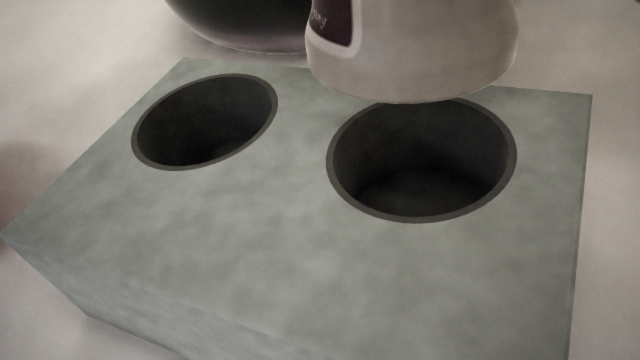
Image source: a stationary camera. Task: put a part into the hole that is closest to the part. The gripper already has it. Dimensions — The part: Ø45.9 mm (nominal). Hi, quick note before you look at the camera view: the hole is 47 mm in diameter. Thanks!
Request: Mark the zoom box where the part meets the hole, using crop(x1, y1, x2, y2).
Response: crop(200, 0, 550, 350)
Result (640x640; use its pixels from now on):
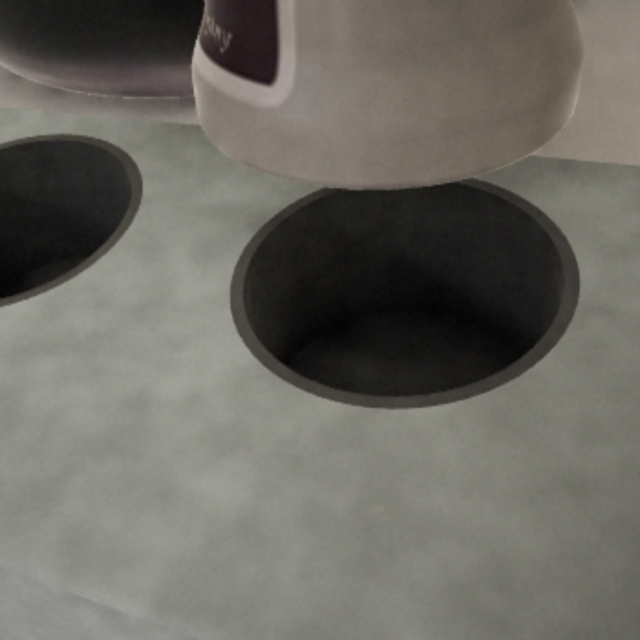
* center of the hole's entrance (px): (397,274)
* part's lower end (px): (380,99)
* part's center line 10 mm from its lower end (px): (381,19)
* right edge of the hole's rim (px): (563,264)
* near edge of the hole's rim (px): (403,397)
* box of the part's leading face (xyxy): [198, 30, 575, 194]
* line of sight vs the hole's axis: 47 degrees
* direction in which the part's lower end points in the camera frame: [0.10, 0.77, 0.63]
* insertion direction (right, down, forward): [0.18, 0.69, 0.71]
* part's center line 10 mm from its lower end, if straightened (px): (376,24)
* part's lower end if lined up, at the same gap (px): (390,98)
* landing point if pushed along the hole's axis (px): (388,275)

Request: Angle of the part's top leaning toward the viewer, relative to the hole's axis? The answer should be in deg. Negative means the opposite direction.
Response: -7

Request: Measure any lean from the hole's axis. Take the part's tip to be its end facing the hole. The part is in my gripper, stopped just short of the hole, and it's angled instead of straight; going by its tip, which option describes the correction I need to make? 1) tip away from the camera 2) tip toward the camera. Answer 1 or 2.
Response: 1

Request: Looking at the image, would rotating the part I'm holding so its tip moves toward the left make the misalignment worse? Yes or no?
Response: Yes

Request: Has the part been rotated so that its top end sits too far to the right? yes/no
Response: yes
